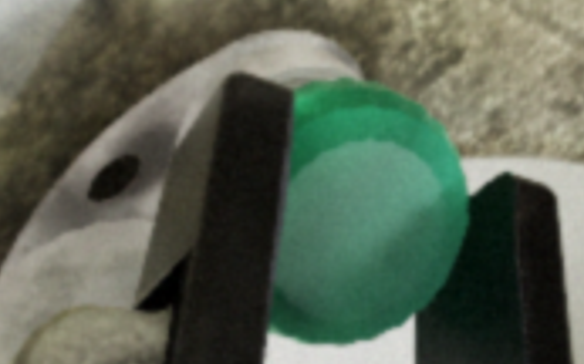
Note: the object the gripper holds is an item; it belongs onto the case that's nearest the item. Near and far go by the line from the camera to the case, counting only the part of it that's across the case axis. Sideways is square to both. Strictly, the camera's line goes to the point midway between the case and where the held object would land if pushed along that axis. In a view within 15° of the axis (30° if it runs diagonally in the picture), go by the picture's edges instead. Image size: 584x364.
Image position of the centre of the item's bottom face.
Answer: [332, 202]
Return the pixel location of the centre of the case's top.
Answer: [297, 163]
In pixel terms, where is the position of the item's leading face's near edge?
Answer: [251, 111]
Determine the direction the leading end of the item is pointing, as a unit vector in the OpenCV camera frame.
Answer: [-0.40, -0.16, 0.90]
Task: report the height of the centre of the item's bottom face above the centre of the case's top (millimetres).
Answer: 6.8
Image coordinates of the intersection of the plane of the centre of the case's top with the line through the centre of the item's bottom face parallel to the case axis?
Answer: [309, 176]
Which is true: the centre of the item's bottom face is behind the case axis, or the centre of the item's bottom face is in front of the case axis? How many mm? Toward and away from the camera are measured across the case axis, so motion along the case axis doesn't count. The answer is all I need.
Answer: 3.0 mm behind
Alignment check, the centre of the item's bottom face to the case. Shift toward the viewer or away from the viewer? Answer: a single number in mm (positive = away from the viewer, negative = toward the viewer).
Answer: -3.0
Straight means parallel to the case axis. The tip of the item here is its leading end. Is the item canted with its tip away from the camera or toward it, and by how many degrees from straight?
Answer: Tip away from the camera, 14°
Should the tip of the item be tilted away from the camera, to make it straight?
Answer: No
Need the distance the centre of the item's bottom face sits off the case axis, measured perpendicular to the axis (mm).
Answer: 3.0
